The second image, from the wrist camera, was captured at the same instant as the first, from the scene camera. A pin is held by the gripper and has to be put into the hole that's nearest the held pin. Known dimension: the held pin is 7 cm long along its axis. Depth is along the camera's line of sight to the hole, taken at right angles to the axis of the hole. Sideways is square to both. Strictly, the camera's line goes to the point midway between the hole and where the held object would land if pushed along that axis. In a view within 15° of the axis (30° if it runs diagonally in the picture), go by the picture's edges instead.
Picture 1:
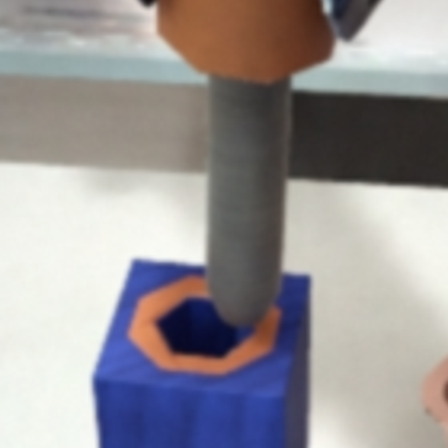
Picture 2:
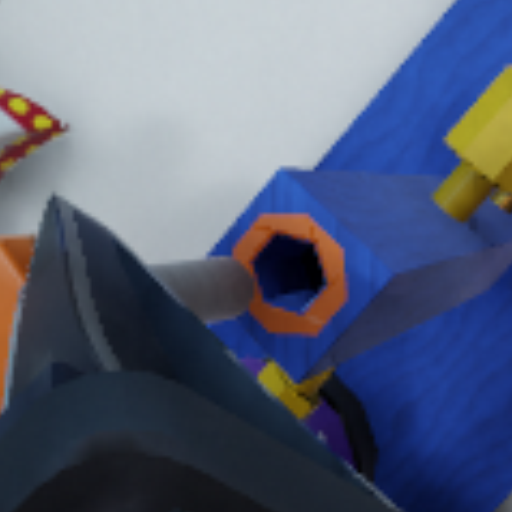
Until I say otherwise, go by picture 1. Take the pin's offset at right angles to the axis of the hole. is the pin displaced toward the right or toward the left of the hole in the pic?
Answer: toward the right
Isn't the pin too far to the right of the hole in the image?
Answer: Yes
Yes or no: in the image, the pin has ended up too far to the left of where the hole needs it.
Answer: No
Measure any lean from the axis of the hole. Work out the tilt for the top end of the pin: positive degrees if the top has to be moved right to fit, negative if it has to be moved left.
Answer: -2°
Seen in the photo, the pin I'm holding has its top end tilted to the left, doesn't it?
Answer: No
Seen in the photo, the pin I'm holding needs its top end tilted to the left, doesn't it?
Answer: Yes
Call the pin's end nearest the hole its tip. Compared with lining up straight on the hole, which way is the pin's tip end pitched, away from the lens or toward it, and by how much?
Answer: Away from the lens, 4°
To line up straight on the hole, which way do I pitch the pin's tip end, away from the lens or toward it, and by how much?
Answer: Toward the lens, 4°
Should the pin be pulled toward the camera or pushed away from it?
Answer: pushed
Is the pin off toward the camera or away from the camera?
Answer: toward the camera
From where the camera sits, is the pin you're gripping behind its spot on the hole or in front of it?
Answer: In front
